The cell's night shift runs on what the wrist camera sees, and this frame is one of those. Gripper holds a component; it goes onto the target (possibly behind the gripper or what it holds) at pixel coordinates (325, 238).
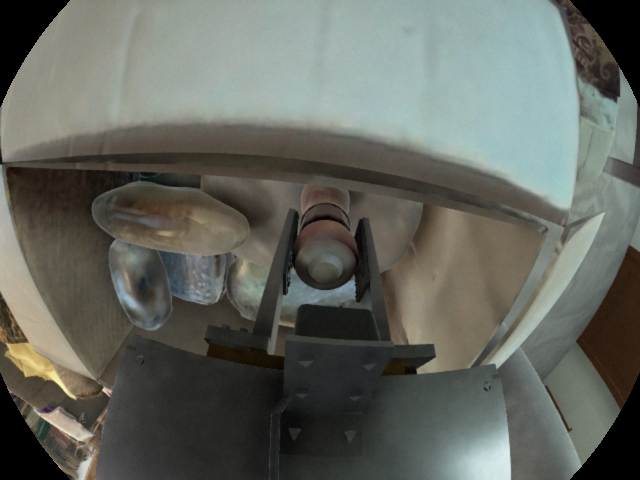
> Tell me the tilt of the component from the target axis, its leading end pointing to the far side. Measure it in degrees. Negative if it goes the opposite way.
-1
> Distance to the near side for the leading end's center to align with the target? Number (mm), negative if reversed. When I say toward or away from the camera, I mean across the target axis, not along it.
5
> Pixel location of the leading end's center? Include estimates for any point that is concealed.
(325, 246)
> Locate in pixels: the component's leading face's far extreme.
(325, 271)
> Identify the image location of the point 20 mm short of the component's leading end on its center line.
(325, 263)
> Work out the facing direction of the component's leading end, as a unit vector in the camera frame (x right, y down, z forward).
[0.01, -0.46, 0.89]
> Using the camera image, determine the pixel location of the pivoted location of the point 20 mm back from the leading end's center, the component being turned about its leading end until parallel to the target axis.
(325, 262)
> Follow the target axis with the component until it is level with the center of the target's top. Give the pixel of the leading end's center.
(325, 245)
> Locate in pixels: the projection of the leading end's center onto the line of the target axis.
(324, 239)
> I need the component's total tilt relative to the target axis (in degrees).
1 degree
